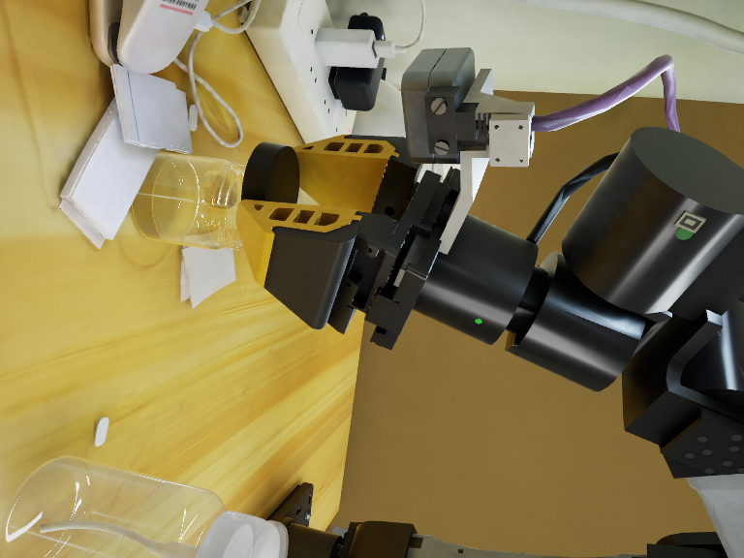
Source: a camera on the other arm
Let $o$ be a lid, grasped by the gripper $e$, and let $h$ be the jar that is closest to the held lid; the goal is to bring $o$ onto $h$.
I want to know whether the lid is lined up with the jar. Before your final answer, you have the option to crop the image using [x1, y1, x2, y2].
[140, 80, 330, 270]
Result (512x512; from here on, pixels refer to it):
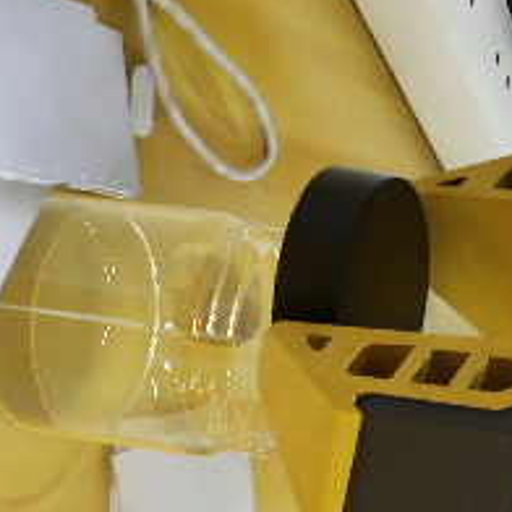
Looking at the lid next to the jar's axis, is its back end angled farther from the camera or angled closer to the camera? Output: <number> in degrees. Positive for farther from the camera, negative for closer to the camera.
1
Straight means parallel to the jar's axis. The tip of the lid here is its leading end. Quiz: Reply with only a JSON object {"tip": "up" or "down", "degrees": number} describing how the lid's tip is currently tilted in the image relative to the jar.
{"tip": "up", "degrees": 3}
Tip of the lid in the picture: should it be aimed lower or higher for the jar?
lower
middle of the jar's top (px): [281, 345]
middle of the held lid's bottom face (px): [321, 291]
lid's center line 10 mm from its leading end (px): [368, 300]
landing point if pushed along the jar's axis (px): [285, 287]
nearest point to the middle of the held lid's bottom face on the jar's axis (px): [316, 349]
